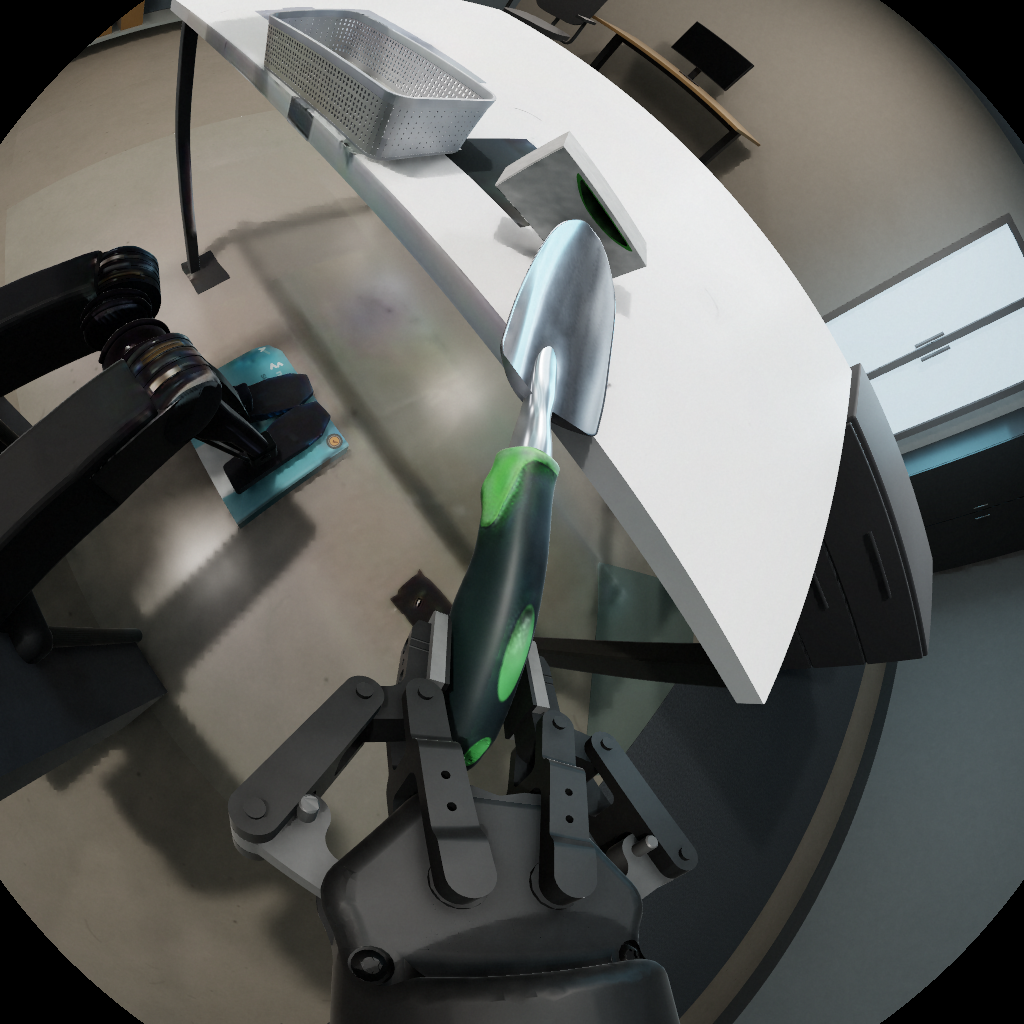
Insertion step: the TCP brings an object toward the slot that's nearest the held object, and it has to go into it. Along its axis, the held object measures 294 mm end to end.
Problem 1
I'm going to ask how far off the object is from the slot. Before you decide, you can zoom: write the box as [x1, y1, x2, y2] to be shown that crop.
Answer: [300, 40, 790, 530]
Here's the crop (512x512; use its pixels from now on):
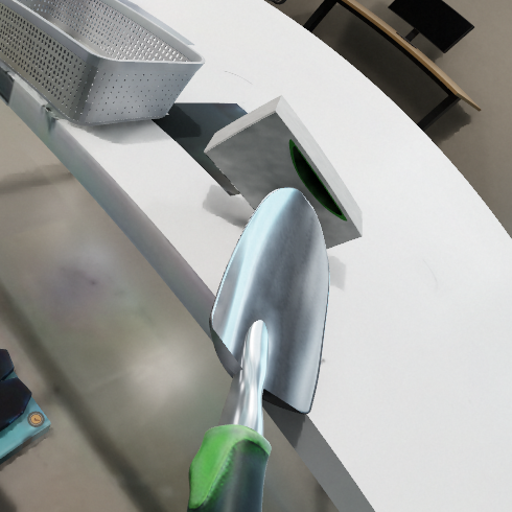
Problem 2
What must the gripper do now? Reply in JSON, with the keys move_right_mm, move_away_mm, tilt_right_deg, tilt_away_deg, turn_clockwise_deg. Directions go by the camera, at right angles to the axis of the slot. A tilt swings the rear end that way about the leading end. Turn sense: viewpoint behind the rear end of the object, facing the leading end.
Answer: {"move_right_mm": 3.0, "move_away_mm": -5.0, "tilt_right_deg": 5, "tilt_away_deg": -8, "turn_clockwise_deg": 0}
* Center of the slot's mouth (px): (313, 184)
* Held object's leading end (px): (306, 199)
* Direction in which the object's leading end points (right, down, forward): [0.28, -0.93, 0.24]
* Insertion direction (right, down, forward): [0.20, -0.91, 0.37]
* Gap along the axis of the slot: 12 mm
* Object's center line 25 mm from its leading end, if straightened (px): (303, 220)
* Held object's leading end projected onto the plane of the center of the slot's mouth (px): (307, 190)
